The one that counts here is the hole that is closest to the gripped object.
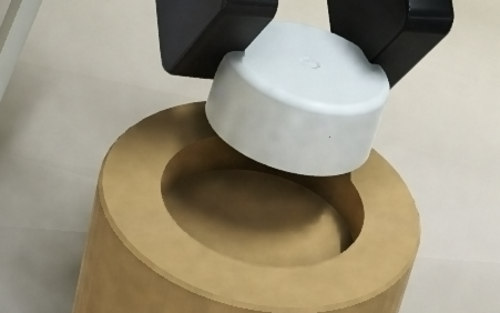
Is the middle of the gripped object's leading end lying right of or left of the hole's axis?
Right
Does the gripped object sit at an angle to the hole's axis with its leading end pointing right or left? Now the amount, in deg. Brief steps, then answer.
Leading end at (288, 128)
10 mm back along its center line: (310, 62)
If it were straight, that would be at (304, 66)
The difference has a component of 4.9 px right
At about 7.98 px/mm, that's 4.9 / 7.98 = 0.6 mm
Its rear end leans asin(0.6 / 10) = 3° that way, so its leading end points left
So: Left, 3°
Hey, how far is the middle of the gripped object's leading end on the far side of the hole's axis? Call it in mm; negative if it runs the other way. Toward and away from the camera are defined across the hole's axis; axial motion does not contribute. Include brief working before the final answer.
Leading end at (288, 128), hole at (263, 198)
Gap along the axis ≈ 5.4 mm
Pushed straight in, it lands at (279, 160)
Its miss has a component of 40.5 px away from the camera
Scale that way ≈ 4.79 px/mm
Offset = 40.5 / 4.79 = 8.5 mm
So: 8.5
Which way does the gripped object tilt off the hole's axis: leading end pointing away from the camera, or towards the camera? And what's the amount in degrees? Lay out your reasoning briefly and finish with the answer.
If it were straight, the gripped object would be seen about 54° from end-on
It's seen about 61° from end-on
Its rear end leans 61 - 54 = 7° away from the camera, so its leading end points towards the camera
So: Towards, 7°
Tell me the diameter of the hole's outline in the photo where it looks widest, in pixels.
207 px
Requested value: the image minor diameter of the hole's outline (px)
128 px
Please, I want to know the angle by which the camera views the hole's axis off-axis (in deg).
52°
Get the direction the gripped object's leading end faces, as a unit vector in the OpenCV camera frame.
[-0.34, 0.83, 0.44]
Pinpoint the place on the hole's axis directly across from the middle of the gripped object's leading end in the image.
(272, 165)
